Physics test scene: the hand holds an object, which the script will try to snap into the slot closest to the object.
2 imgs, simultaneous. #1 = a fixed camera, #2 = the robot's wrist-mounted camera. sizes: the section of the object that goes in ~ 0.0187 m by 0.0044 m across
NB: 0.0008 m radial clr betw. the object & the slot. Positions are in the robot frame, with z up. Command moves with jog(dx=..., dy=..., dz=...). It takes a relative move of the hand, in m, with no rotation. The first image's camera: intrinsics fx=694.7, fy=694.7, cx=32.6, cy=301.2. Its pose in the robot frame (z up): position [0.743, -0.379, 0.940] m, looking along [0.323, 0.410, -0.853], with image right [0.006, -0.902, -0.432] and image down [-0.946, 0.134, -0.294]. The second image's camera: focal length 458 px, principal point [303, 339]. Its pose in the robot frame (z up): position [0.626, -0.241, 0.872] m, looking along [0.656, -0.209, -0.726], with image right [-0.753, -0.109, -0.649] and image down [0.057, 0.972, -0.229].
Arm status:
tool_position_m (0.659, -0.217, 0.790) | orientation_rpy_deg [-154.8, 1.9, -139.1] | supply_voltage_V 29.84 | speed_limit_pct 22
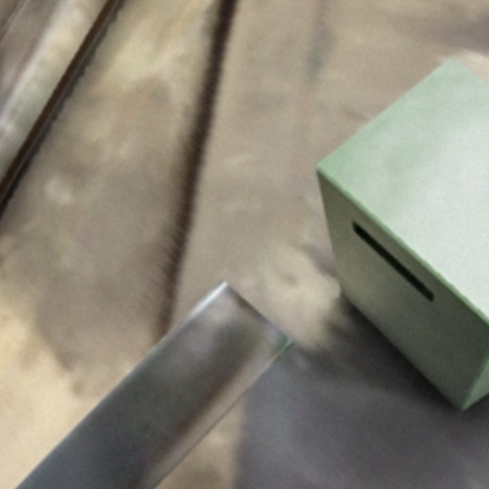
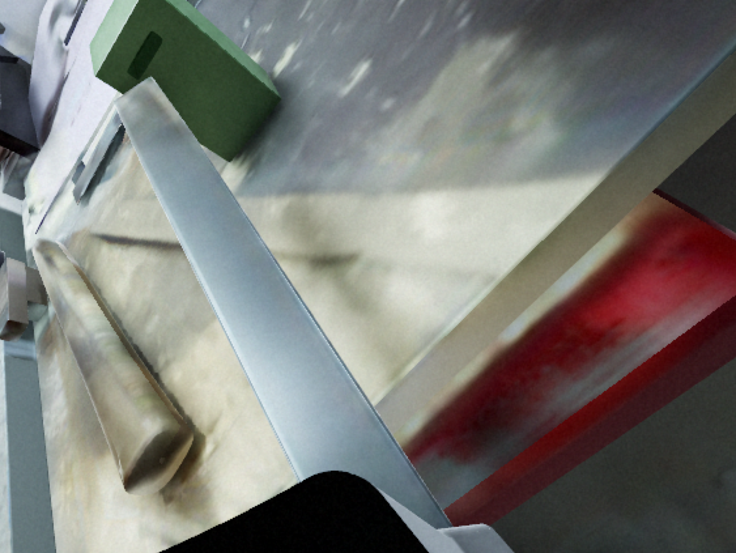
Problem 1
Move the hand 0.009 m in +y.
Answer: jog(dx=0.000, dy=0.009, dz=0.000)
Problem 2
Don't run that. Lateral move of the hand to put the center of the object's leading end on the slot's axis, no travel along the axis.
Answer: jog(dx=-0.006, dy=-0.004, dz=-0.004)
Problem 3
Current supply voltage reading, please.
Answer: 29.84 V
